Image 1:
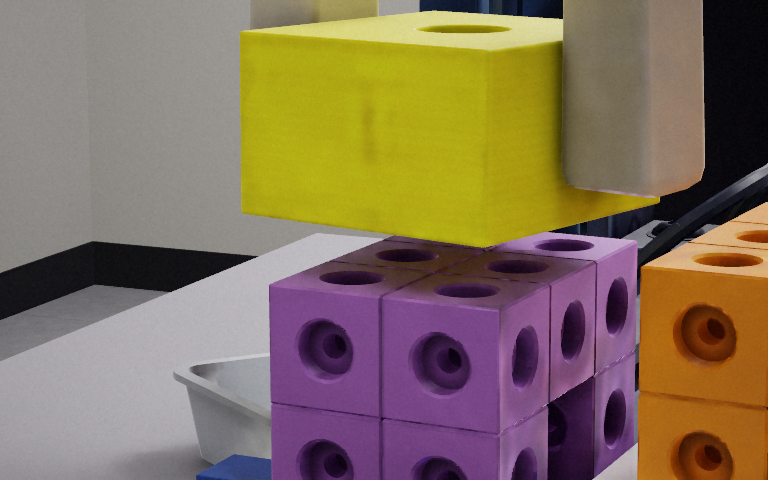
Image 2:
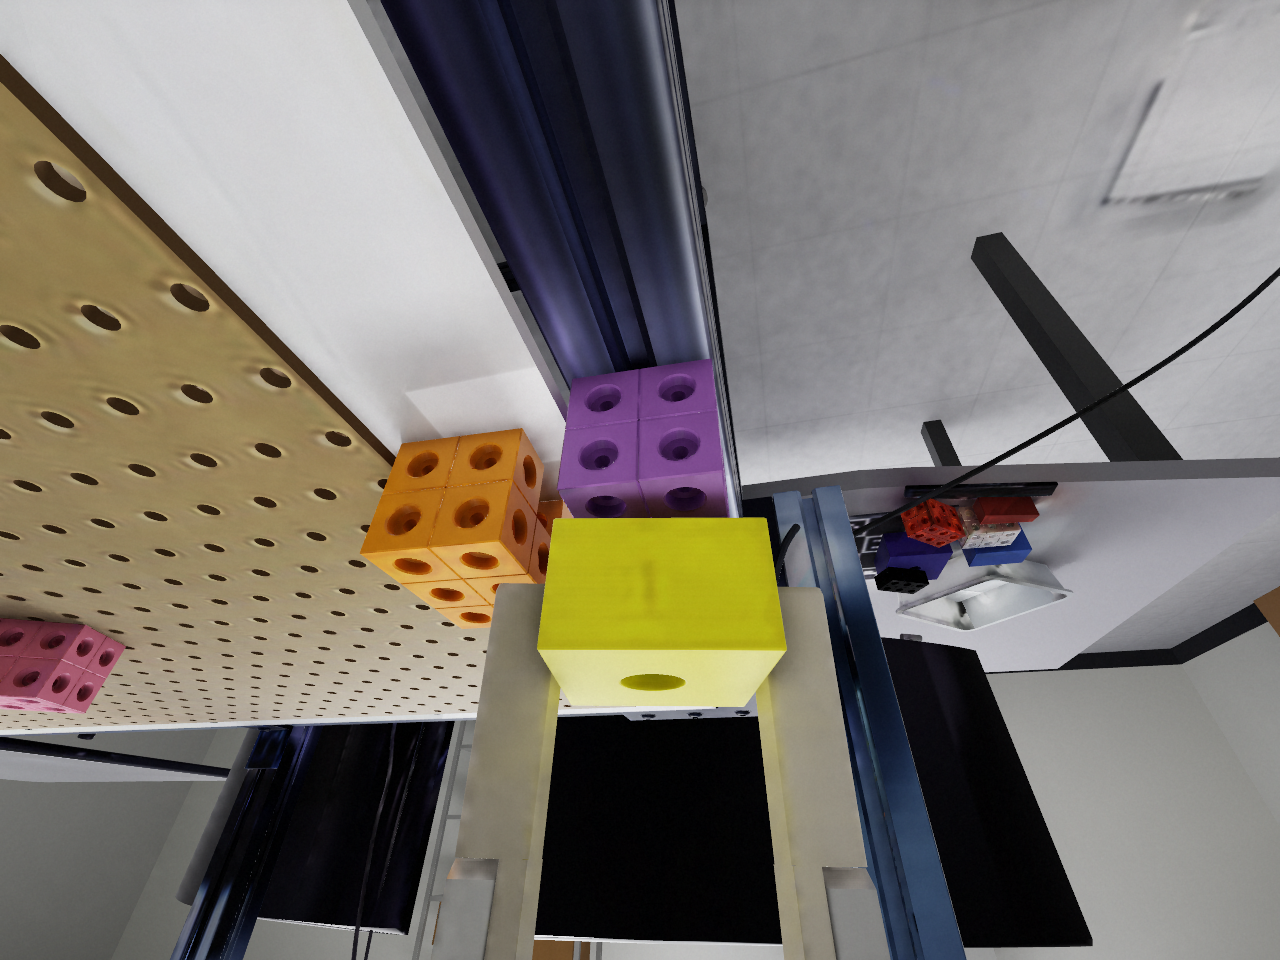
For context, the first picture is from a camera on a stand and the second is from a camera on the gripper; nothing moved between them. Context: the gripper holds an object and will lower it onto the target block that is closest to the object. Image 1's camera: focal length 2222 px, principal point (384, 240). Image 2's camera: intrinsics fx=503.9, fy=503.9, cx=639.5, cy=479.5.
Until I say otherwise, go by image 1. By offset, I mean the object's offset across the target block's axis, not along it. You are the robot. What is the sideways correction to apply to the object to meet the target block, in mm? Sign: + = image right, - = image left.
+1.2 mm
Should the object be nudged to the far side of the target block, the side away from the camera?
Yes
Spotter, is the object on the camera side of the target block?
Yes
